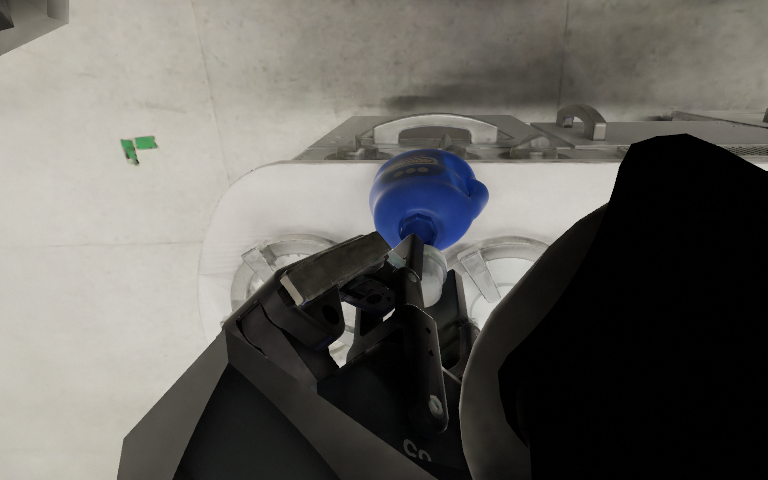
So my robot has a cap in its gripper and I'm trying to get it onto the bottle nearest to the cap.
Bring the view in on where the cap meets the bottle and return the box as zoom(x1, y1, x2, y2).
zoom(370, 180, 490, 300)
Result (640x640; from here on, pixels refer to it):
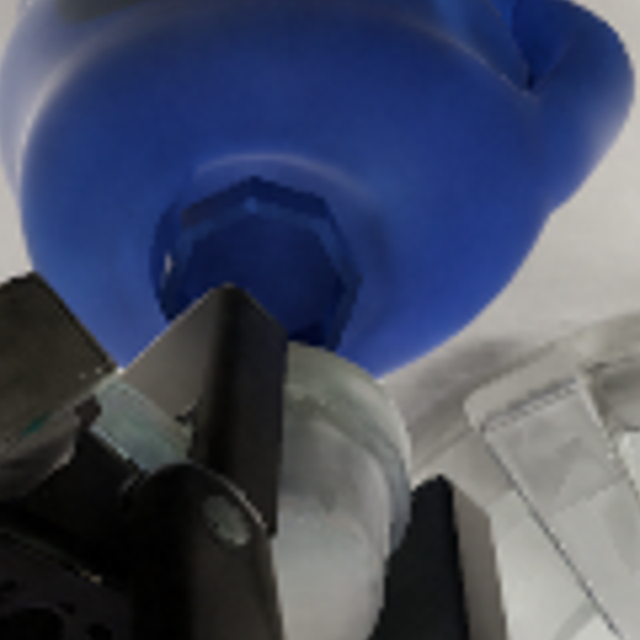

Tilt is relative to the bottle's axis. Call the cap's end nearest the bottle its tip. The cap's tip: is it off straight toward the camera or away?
Toward, by 7°.

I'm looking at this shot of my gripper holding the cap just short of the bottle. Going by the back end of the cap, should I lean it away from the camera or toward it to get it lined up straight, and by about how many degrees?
Toward the camera, 7°

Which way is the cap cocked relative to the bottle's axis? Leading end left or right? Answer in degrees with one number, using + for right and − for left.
1

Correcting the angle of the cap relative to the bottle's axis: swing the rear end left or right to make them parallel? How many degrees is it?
1° right
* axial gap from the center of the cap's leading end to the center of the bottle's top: 11 mm
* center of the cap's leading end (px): (279,449)

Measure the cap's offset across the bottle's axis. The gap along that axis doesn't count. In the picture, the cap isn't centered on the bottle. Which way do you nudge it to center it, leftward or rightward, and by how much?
Leftward, 2 mm

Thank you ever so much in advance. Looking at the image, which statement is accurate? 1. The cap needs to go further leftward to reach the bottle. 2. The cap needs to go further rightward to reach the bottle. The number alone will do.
1
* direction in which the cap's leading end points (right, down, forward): [0.10, -0.50, 0.86]
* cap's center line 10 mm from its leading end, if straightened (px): (279,497)

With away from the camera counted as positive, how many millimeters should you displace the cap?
-12 mm
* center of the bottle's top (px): (259,294)
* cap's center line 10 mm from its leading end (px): (277,509)
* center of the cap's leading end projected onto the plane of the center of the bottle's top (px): (278,403)
